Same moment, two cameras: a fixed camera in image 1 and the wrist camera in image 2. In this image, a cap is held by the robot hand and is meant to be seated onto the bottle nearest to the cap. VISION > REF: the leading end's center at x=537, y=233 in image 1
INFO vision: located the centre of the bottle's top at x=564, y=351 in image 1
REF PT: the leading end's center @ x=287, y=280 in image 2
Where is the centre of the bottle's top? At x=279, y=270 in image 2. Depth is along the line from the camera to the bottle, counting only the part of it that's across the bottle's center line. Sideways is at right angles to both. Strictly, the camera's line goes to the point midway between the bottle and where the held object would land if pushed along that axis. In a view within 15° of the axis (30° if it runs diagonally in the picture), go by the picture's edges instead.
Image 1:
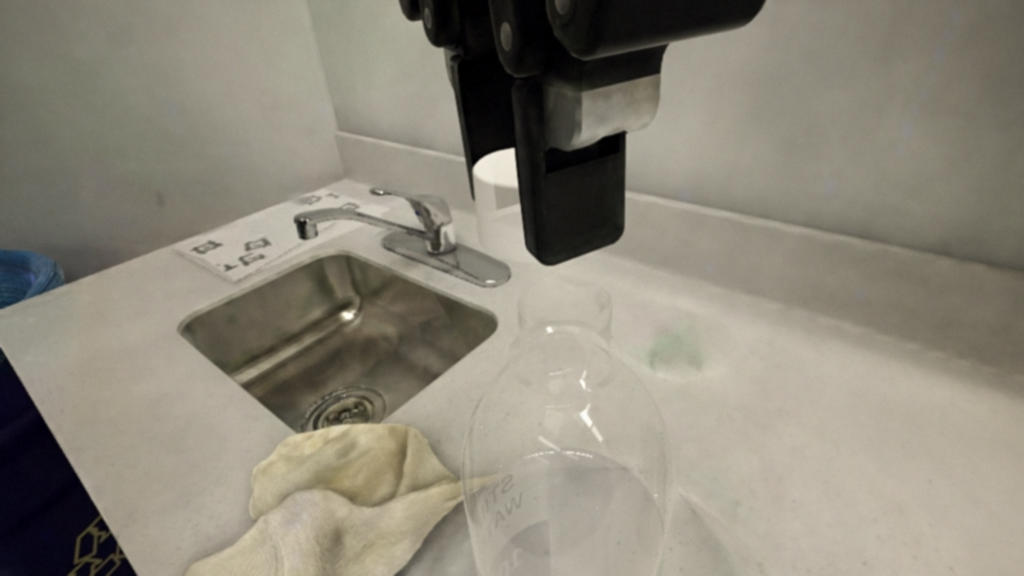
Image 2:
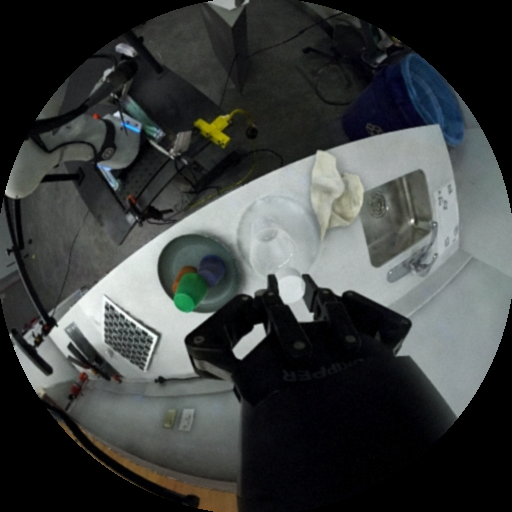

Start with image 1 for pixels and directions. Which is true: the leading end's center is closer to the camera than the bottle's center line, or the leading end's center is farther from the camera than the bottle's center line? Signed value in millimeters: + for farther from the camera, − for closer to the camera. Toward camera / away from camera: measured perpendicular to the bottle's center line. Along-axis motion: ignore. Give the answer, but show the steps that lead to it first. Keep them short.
Image 1: leading end at x=537, y=233, bottle at x=564, y=351
Image 2: leading end at x=287, y=280, bottle at x=279, y=270
Let g be the gap along the axis, d the offset away from image 1's camera, and s the offset to the right in image 1
s ≈ -6.4 mm
In image 1 it looks 29.2 mm out along the axis: 0.77 g + 0.64 d + 0.02 s = 29.2
In image 2 it looks 4.5 mm across the axis (right is positive): 0.68 d - 0.73 s = 4.5
Solving: g = 38.3 mm, d = -0.3 mm
=> -0.3
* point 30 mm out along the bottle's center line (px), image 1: x=564, y=261
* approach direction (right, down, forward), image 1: [0.06, 0.84, 0.53]
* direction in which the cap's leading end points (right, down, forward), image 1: [0.05, 0.85, 0.53]
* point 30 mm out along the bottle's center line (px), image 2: x=282, y=282
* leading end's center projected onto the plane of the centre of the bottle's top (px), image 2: x=281, y=266
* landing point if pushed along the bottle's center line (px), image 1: x=542, y=353
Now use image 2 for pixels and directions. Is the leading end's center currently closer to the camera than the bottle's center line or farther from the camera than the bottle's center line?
closer
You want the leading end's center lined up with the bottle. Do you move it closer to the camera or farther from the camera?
farther
